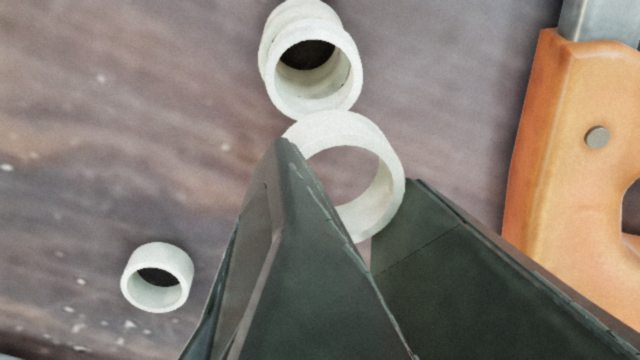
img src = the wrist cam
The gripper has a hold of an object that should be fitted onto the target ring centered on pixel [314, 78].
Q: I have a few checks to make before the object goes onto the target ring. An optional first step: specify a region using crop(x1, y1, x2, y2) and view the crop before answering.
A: crop(180, 0, 450, 270)
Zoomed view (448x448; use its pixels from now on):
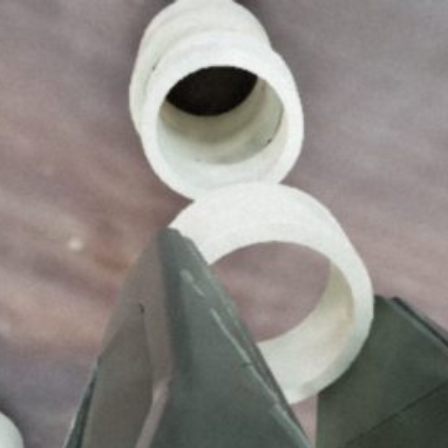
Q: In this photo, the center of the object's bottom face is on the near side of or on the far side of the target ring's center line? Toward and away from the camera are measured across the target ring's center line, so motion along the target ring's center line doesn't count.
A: far side
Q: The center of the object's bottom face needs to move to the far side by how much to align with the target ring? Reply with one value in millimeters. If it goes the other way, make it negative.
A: -5.8
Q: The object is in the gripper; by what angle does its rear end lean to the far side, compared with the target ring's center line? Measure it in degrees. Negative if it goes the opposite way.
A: -1
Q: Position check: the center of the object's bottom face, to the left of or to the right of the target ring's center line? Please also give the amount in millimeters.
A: 2.3 mm right
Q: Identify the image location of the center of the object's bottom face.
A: [250, 274]
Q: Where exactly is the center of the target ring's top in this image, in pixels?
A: [222, 131]
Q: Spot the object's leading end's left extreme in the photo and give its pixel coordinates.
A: [150, 287]
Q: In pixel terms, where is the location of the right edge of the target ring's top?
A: [304, 125]
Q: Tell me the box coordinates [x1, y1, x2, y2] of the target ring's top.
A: [140, 49, 304, 206]
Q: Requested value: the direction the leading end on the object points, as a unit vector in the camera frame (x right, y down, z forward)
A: [-0.15, -0.48, 0.86]
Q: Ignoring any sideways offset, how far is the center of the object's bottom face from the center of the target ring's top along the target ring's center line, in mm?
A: 28.2 mm
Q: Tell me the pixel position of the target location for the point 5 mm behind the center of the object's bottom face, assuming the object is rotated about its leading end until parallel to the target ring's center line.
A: [252, 299]
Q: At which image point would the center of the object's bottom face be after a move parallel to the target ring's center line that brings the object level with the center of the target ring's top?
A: [242, 171]
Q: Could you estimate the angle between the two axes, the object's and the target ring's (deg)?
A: 8
